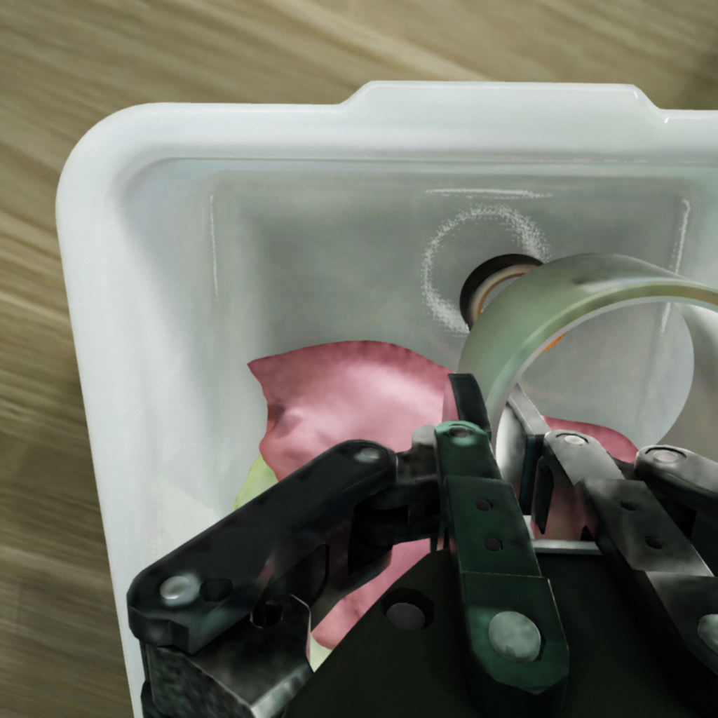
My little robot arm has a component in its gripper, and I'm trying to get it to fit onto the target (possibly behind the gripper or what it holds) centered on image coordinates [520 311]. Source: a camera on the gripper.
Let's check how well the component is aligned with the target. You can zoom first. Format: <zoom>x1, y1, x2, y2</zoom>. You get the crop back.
<zoom>378, 220, 718, 560</zoom>
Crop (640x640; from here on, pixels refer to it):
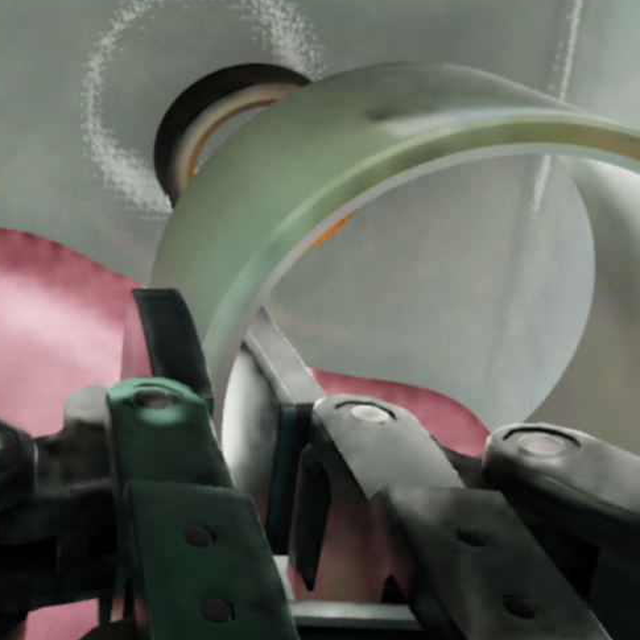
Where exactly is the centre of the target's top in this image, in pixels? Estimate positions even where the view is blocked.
(268, 171)
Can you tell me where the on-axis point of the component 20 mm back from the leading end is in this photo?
(422, 346)
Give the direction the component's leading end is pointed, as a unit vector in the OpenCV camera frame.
[0.03, -0.33, 0.94]
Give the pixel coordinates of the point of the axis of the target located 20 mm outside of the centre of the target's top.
(290, 196)
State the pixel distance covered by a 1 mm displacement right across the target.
4.3
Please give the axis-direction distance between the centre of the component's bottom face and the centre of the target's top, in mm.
65.5
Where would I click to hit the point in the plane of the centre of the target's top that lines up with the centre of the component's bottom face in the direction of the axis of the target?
(289, 198)
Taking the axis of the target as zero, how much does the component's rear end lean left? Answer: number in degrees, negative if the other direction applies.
0
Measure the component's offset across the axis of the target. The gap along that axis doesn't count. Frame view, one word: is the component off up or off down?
down
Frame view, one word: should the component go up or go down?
up
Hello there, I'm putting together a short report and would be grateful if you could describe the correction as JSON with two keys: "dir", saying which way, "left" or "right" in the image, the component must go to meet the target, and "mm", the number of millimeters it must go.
{"dir": "left", "mm": 5.5}
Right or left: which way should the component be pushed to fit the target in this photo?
It should be pushed to the left.
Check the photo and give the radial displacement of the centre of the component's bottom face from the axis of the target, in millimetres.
8.5
